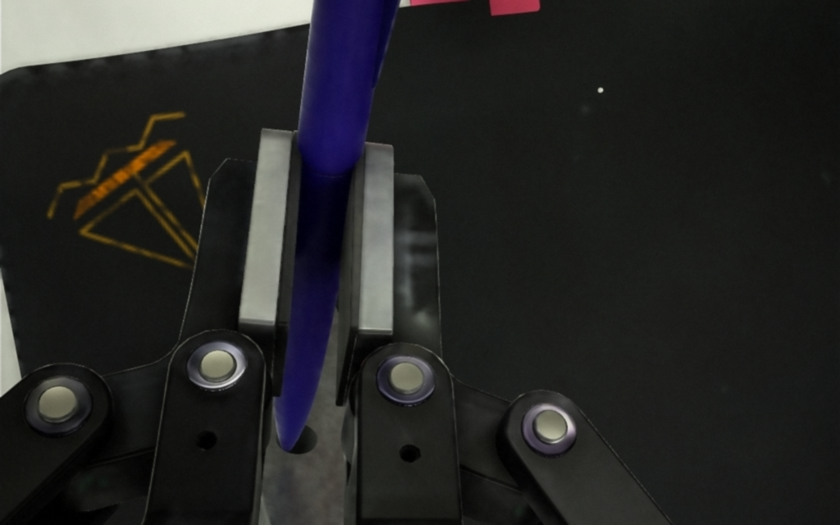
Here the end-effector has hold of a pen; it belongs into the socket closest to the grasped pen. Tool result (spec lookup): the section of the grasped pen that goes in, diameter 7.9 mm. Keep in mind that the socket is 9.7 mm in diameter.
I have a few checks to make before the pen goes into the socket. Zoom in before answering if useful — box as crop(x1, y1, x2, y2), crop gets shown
crop(170, 305, 390, 525)
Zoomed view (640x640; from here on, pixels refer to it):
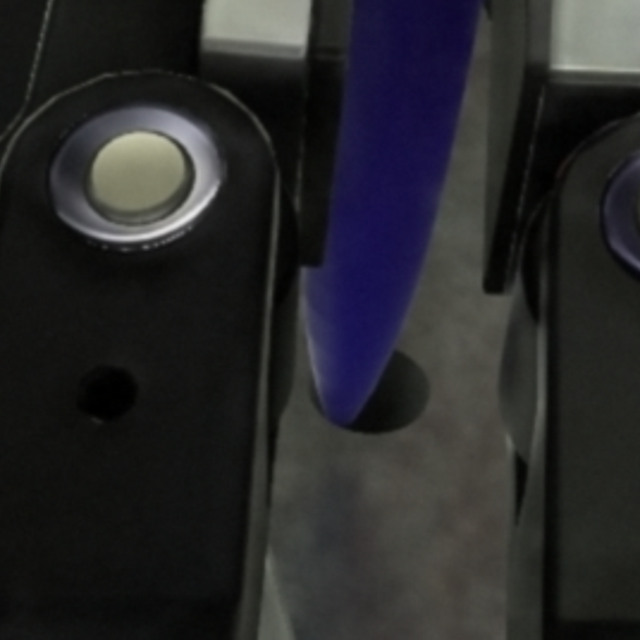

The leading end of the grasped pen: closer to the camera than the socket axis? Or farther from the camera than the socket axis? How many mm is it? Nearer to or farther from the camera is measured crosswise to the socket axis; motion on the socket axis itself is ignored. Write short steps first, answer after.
Leading end at (340, 412), socket at (369, 388)
Gap along the axis ≈ 3.0 mm
Pushed straight in, it lands at (336, 439)
Its miss has a component of 54.4 px closer to the camera
Scale that way ≈ 9.42 px/mm
Offset = 54.4 / 9.42 = 5.8 mm
Answer: closer, 5.8 mm

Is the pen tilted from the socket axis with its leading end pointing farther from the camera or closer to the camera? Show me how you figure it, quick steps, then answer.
If it were straight, the pen would be seen about 43° from end-on
It's seen about 30° from end-on
Its rear end leans 43 - 30 = 13° closer to the camera, so its leading end points farther from the camera
Answer: farther
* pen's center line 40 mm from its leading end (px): (385, 102)
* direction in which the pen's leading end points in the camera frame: [-0.18, 0.67, 0.72]
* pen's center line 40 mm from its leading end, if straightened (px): (400, 10)
